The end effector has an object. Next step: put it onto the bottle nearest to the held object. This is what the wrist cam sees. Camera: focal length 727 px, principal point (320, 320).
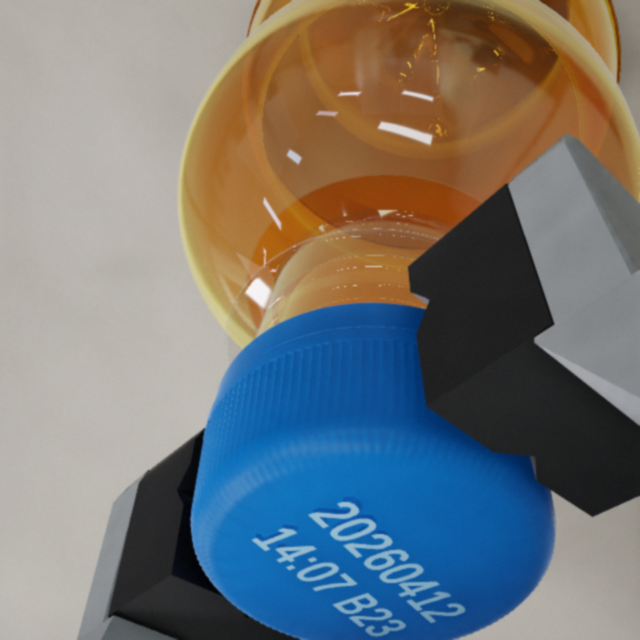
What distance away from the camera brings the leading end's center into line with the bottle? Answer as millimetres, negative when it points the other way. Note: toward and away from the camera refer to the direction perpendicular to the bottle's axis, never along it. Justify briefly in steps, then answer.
Leading end at (370, 423), bottle at (378, 393)
Gap along the axis ≈ 4.4 mm
Pushed straight on, it lands at (375, 391)
Its miss has a component of 2.0 px closer to the camera
Scale that way ≈ 7.74 px/mm
Offset = 2.0 / 7.74 = 0.3 mm
Answer: 0.3
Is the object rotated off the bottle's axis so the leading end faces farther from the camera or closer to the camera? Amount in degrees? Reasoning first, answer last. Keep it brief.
Leading end at (370, 423)
10 mm back along its center line: (370, 516)
If it were straight, that would be at (356, 513)
The difference has a component of 0.8 px farther from the camera
At about 7.95 px/mm, that's 0.8 / 7.95 = 0.1 mm
Its back end leans asin(0.1 / 10) = 1° that way, so its leading end points closer to the camera
Answer: closer, 1 degree
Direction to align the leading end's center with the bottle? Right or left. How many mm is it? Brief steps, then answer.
Leading end at (370, 423), bottle at (378, 393)
Gap along the axis ≈ 4.4 mm
Pushed straight on, it lands at (375, 391)
Its miss has a component of 3.0 px left
Scale that way ≈ 10.61 px/mm
Offset = 3.0 / 10.61 = 0.3 mm
Answer: right, 0.3 mm
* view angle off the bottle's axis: 43 degrees
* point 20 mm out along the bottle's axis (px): (350, 579)
